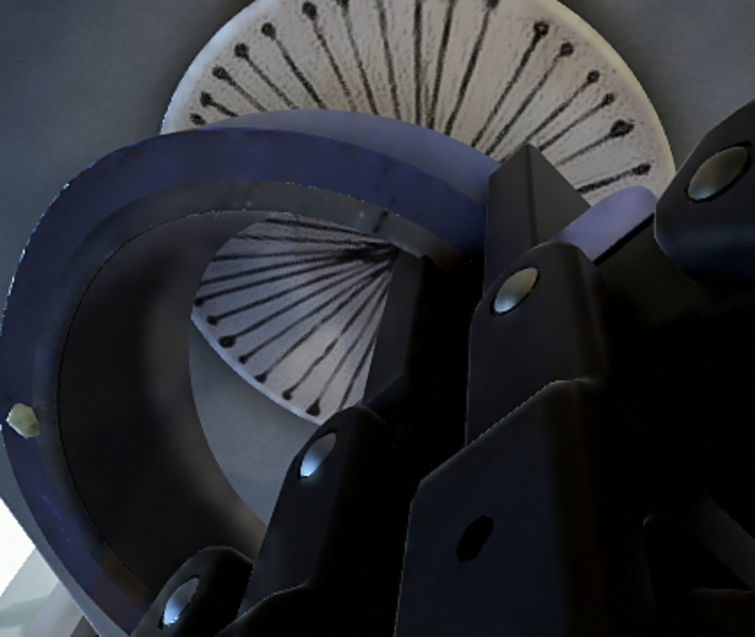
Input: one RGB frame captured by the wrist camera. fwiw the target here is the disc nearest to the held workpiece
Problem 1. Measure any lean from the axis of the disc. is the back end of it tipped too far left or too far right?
left
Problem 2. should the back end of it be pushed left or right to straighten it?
right
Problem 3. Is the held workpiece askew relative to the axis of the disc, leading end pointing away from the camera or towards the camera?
Away
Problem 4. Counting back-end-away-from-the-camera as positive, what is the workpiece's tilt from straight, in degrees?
-7 degrees
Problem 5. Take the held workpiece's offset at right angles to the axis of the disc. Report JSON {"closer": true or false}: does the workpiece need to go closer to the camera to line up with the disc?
{"closer": true}
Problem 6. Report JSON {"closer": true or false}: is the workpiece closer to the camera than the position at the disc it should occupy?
{"closer": false}
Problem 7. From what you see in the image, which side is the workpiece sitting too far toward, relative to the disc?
The left
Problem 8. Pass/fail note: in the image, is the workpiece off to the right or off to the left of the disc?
Off to the left
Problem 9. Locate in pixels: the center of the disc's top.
(415, 244)
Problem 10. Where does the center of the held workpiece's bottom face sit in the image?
(344, 391)
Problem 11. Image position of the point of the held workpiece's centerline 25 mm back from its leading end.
(280, 463)
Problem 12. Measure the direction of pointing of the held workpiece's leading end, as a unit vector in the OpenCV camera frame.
[0.19, -0.33, 0.93]
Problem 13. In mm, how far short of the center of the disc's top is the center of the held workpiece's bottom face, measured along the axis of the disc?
34 mm
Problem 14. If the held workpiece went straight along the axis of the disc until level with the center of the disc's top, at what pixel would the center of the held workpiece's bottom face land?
(375, 296)
